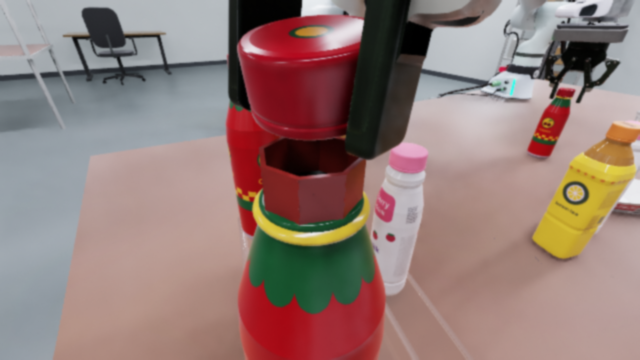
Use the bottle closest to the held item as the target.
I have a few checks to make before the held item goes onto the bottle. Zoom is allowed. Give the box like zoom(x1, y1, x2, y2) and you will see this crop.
zoom(160, 0, 430, 270)
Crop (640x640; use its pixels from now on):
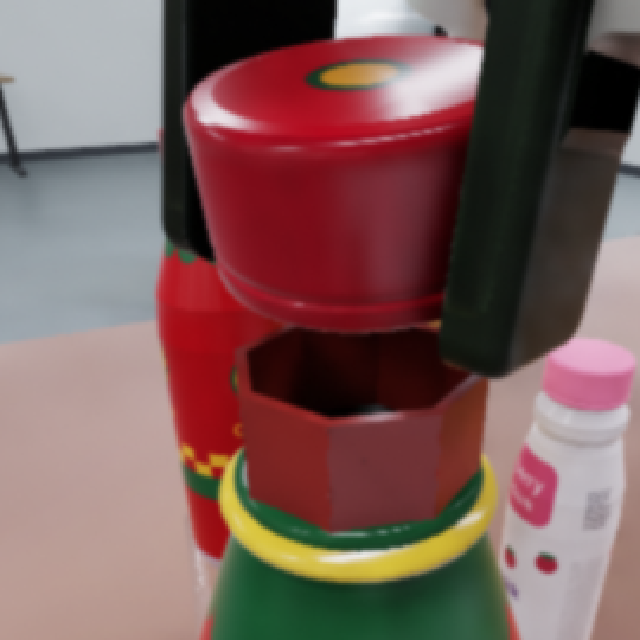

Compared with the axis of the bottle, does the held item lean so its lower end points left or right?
Right

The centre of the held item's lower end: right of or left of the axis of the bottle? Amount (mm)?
Right, 1.7 mm

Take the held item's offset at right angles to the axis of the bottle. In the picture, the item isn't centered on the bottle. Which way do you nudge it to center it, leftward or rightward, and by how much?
Leftward, 1.7 mm

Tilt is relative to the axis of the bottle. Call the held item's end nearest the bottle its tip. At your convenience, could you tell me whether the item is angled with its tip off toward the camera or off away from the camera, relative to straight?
Away

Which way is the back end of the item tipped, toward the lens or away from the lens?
Toward the lens

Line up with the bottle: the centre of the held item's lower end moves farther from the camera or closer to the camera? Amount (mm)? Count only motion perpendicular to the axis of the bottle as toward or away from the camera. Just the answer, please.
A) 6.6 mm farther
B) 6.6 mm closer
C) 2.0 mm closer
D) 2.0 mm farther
B

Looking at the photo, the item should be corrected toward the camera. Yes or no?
Yes
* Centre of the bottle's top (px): (358, 360)
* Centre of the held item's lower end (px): (373, 250)
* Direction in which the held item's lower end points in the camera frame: [0.07, 0.74, 0.67]
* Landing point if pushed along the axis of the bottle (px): (372, 338)
